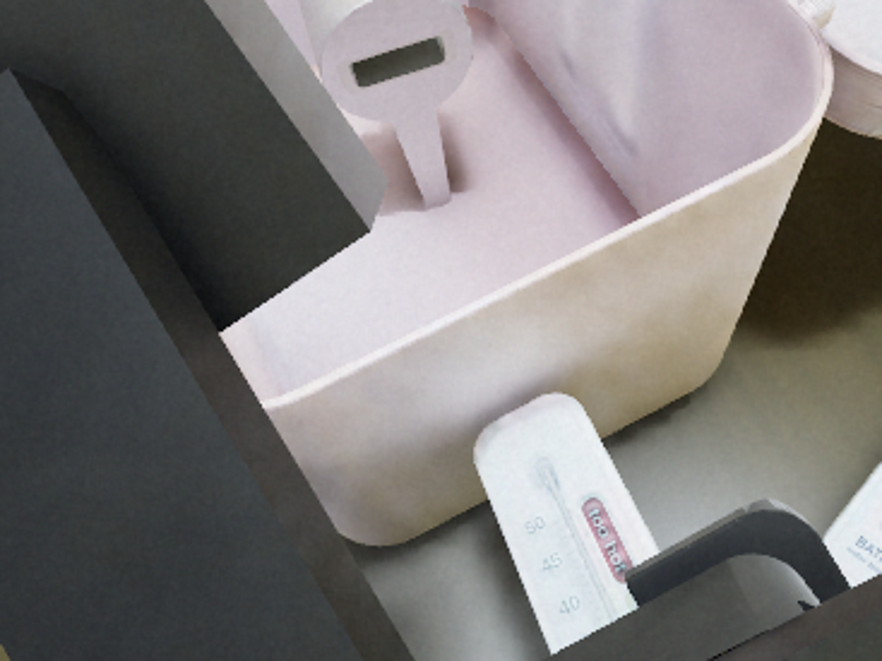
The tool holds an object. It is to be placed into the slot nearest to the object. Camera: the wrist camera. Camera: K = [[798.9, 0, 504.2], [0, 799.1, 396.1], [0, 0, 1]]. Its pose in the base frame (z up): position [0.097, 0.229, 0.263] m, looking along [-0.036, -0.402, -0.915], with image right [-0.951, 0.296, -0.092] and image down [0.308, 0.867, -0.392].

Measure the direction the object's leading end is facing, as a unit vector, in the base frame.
[0.07, -0.97, -0.23]
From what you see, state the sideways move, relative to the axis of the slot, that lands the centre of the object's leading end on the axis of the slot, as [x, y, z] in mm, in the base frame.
[0.0, 0.0, 1.6]
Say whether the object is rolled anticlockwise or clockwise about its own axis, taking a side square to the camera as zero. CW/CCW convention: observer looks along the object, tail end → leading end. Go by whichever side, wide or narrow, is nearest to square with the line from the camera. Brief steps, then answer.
Across its leading end, its midline runs from x=483, y=437 to x=559, y=396
Square to the camera, that would run from x=482, y=435 to x=560, y=398
So it's rolled about 6° anticlockwise
=> Anticlockwise
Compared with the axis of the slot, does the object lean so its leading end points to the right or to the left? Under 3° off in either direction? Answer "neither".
Left
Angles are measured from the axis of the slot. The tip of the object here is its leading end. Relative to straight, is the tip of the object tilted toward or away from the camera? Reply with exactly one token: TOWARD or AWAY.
AWAY
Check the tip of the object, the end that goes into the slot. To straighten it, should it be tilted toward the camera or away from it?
Toward the camera
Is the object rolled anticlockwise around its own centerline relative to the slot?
Yes
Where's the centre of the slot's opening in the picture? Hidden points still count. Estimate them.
x=398, y=62
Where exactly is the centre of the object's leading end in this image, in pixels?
x=521, y=416
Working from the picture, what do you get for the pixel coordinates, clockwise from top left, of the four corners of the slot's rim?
x=347, y=64, x=441, y=34, x=447, y=61, x=357, y=89
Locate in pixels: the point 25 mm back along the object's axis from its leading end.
x=558, y=496
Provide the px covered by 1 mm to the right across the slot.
3.2
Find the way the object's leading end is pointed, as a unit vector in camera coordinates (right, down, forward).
[-0.33, -0.73, 0.60]
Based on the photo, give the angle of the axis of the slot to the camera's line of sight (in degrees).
43
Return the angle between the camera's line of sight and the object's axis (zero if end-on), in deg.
55
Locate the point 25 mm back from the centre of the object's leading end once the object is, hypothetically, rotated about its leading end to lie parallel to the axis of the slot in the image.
x=553, y=508
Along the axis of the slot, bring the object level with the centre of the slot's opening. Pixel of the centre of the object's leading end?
x=399, y=66
